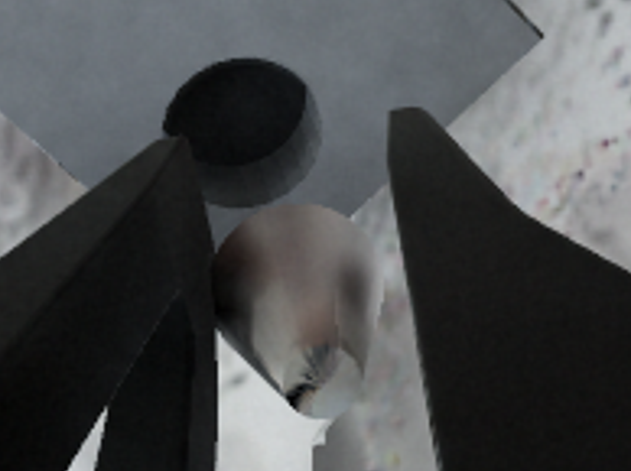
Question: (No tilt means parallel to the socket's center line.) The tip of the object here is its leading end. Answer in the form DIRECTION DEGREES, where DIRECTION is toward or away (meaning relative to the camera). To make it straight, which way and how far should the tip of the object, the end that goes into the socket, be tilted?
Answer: toward 6.3
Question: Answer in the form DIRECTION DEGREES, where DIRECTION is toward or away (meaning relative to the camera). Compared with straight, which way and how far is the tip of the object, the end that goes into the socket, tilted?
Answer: away 6.3
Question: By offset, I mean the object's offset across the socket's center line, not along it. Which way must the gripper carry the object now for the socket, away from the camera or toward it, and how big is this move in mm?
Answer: Toward the camera, 3.5 mm.
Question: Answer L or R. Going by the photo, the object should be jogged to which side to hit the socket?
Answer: L
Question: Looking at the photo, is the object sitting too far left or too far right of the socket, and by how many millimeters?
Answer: Too far right, 0.6 mm
